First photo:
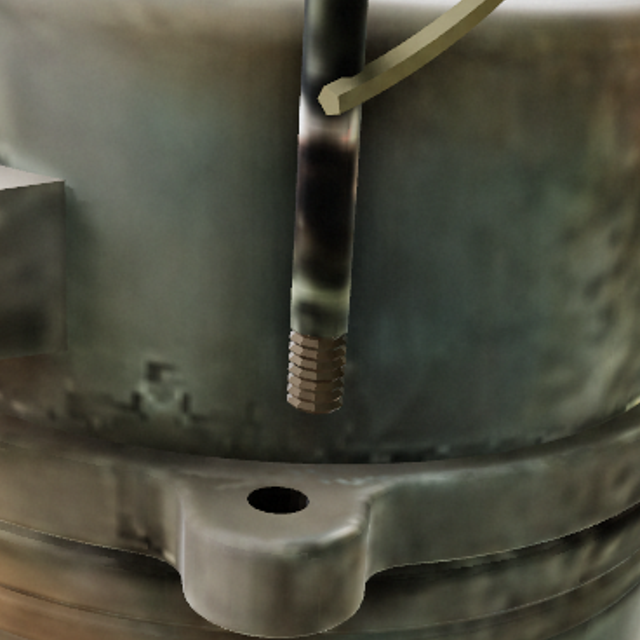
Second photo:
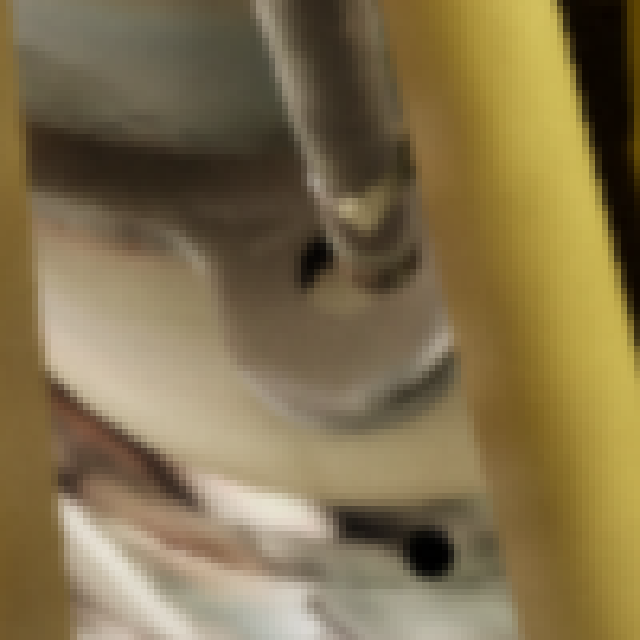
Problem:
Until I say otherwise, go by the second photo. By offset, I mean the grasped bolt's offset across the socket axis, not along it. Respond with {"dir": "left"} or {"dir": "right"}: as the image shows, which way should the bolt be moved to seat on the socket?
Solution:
{"dir": "left"}
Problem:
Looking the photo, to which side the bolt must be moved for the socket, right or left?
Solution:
Left
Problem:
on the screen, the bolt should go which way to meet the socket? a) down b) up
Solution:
b
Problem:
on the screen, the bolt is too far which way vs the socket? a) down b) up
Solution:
a
